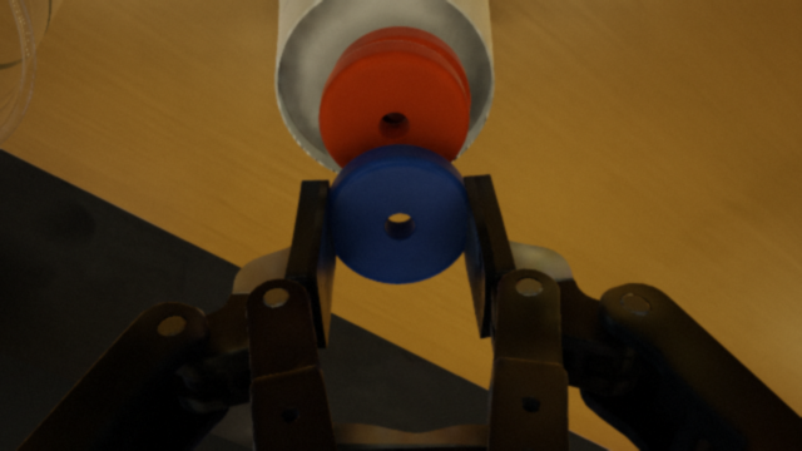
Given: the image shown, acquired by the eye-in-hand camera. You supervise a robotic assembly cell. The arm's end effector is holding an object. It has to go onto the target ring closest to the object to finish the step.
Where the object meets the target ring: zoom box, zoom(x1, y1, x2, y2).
zoom(180, 0, 600, 420)
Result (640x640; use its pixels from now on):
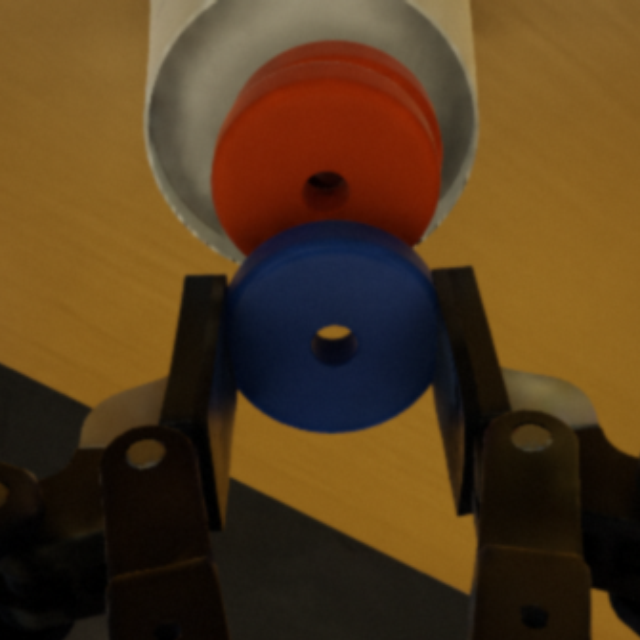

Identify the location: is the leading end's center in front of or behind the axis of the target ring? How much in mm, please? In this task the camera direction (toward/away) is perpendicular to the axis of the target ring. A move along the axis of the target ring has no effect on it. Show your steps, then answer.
Leading end at (332, 316), target ring at (326, 193)
Gap along the axis ≈ 4.2 mm
Pushed straight on, it lands at (332, 302)
Its miss has a component of 108.3 px away from the viewer
Scale that way ≈ 5.04 px/mm
Offset = 108.3 / 5.04 = 21.5 mm
=> 21.5 mm behind

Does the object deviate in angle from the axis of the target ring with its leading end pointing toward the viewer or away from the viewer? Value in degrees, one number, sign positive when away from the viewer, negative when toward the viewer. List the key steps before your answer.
If it were straight, the object would be seen about 36° from end-on
It's seen about 30° from end-on
Its back end leans 36 - 30 = 6° toward the viewer, so its leading end points away from the viewer
=> 6

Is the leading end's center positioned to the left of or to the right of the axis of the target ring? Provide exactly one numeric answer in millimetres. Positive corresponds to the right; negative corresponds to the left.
0.2
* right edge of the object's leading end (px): (441, 310)
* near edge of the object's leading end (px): (328, 216)
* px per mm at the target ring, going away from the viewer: 5.5
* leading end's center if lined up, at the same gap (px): (326, 206)
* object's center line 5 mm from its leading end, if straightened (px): (333, 333)
